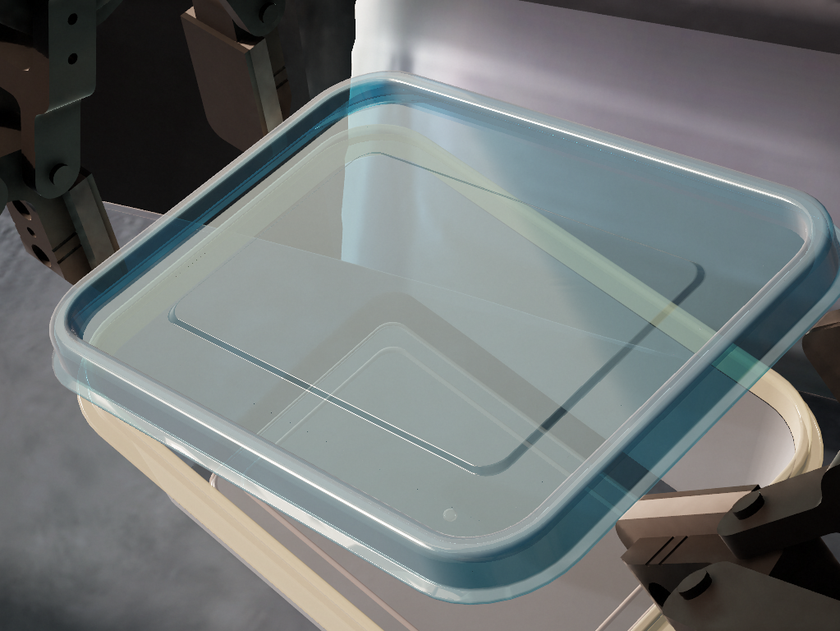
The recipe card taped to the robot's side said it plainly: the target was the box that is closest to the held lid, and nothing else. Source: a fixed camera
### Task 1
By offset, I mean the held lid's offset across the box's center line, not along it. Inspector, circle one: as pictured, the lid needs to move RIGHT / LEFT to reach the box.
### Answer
Right
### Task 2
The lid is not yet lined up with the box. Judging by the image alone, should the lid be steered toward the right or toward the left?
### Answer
Toward the right
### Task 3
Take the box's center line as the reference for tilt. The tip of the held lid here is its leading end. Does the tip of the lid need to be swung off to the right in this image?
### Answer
No.
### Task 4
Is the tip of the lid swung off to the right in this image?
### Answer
Yes.
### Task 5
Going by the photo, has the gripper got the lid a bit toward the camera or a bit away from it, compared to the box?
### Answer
A bit toward the camera, 1 mm.
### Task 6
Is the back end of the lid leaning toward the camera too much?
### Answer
No
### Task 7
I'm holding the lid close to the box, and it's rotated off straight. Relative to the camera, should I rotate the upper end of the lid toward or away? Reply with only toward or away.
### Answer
toward
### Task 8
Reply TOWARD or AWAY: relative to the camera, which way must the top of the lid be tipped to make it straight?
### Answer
TOWARD
